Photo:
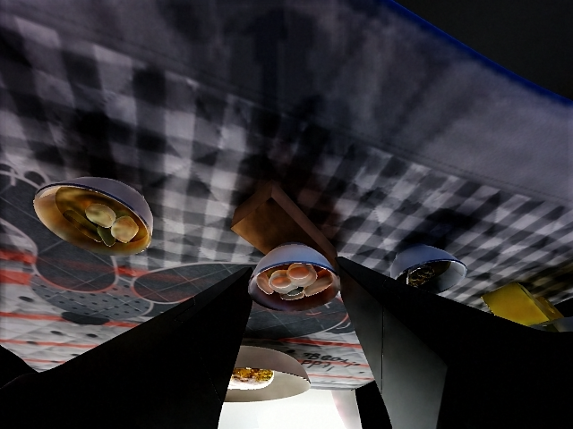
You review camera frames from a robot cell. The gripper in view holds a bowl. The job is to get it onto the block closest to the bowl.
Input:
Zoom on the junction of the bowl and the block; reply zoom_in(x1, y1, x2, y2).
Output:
zoom_in(230, 150, 410, 330)
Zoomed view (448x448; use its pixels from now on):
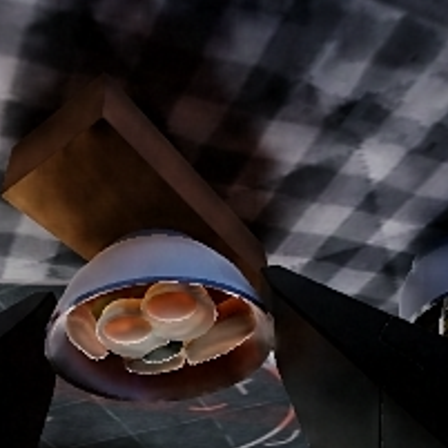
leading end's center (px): [153, 262]
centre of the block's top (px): [153, 249]
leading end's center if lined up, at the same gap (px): [153, 253]
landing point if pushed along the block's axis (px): [153, 258]
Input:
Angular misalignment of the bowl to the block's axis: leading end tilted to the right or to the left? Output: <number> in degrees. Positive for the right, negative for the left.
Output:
-1
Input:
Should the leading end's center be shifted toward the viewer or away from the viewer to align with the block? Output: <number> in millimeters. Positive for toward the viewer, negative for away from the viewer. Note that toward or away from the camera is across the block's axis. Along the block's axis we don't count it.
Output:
2.9
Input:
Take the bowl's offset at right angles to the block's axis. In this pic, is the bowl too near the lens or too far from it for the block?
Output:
Too far
